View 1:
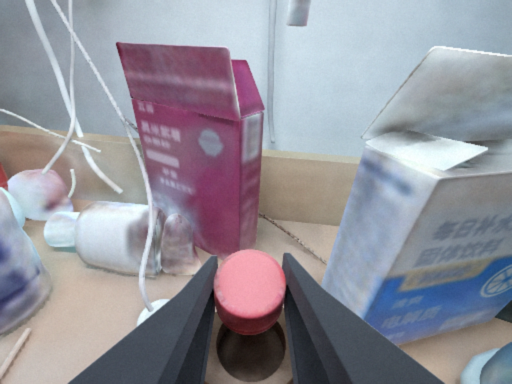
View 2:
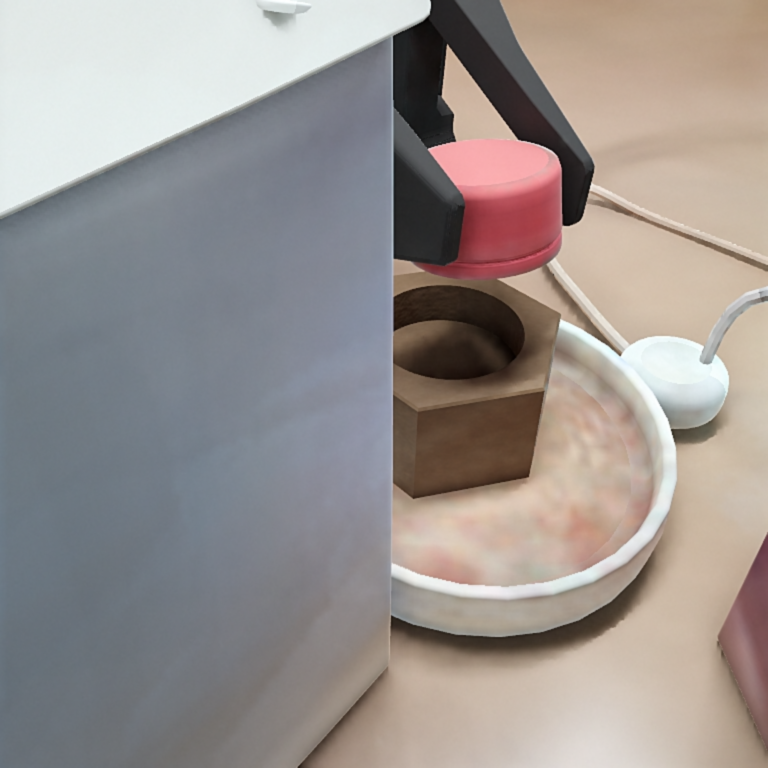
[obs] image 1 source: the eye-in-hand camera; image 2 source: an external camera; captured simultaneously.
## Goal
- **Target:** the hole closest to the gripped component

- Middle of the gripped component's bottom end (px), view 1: (249,297)
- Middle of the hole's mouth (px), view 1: (251,340)
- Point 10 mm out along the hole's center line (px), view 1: (251,329)
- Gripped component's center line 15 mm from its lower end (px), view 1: (250,281)
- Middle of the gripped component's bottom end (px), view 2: (482,245)
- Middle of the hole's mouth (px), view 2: (447,329)
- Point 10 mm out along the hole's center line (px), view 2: (450,293)
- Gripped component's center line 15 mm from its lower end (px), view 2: (480,175)
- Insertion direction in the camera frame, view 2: [-0.01, 0.75, 0.66]
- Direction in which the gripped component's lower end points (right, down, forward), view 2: [0.08, 0.83, 0.55]
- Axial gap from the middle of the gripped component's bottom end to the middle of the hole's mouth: 25 mm
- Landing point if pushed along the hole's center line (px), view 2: (472,340)
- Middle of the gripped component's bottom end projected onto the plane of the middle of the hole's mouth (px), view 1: (247,327)

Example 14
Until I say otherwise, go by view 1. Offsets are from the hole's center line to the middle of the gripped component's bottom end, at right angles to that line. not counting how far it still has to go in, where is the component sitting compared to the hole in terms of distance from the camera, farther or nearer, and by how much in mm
farther, 6 mm

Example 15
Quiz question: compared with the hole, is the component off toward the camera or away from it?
Away from it

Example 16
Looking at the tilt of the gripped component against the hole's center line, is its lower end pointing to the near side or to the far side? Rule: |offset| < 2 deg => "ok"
Far side
